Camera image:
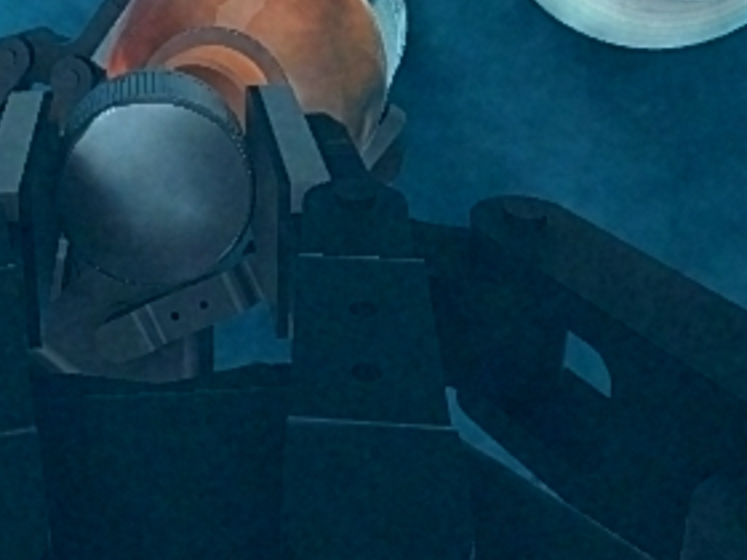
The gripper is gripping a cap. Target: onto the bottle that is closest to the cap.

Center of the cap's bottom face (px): [153, 159]
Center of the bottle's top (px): [193, 122]
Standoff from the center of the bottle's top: 0.0292 m
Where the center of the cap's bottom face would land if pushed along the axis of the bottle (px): [194, 122]

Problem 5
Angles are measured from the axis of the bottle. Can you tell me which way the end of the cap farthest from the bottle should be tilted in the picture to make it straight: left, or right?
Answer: Left

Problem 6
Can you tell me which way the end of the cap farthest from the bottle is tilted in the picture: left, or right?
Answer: Right
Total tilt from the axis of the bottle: 16 degrees
